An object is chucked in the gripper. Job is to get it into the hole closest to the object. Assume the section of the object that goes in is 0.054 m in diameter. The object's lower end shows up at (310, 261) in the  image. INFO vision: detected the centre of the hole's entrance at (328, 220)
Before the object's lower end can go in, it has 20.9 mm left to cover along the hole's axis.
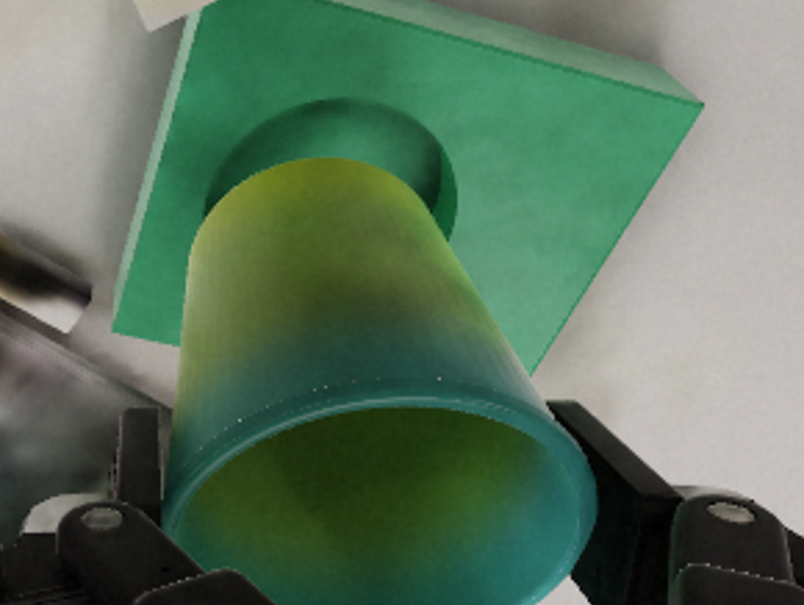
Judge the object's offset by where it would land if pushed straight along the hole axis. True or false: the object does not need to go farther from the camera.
False

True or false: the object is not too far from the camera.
True

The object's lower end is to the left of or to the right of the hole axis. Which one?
left

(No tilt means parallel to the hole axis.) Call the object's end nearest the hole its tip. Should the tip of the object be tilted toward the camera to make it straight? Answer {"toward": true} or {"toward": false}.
{"toward": false}

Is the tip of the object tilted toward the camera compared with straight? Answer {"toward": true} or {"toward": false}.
{"toward": true}
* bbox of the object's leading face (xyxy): [190, 153, 433, 352]
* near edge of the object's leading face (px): (281, 159)
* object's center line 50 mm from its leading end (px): (346, 432)
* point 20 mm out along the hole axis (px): (341, 266)
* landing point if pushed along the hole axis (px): (298, 214)
